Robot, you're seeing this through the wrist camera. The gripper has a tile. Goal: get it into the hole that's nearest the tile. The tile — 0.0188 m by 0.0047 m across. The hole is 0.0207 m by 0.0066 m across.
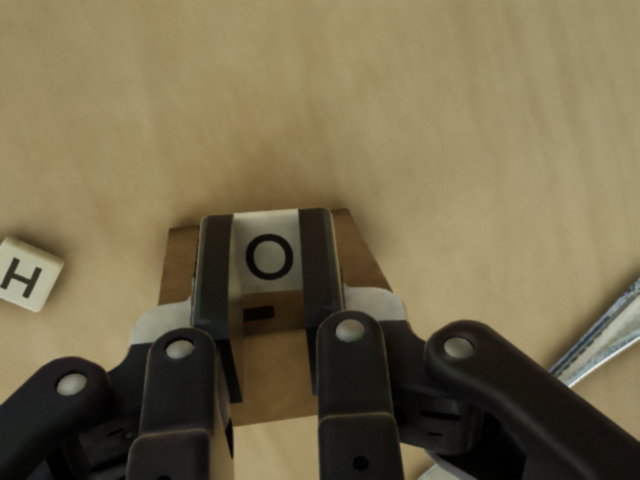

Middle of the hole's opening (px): [231, 316]
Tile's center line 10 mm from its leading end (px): [268, 249]
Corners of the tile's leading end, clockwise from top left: [233, 287], [312, 281], [312, 290], [232, 296]
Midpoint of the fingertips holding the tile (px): [268, 243]
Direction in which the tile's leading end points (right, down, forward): [0.07, 0.93, 0.36]
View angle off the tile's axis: 65.5°
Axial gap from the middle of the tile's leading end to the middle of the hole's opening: 5.3 mm
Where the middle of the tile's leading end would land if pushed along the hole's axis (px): [274, 308]
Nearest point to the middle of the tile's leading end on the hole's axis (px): [228, 296]
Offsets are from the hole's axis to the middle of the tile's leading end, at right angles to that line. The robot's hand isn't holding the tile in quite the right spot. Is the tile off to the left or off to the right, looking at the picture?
It's off to the right.
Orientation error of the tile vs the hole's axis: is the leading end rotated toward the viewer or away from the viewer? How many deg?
0.8° toward
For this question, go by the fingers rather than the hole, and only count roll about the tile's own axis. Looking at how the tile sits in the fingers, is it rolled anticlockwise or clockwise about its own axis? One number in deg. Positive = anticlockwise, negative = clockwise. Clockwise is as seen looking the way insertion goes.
-1.3
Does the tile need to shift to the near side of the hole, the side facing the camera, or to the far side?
near
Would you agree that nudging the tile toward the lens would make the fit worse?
No
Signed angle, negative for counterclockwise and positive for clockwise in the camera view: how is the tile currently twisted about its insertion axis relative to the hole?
6.3°
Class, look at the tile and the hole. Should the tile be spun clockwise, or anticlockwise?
anticlockwise
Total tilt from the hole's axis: 0.8°
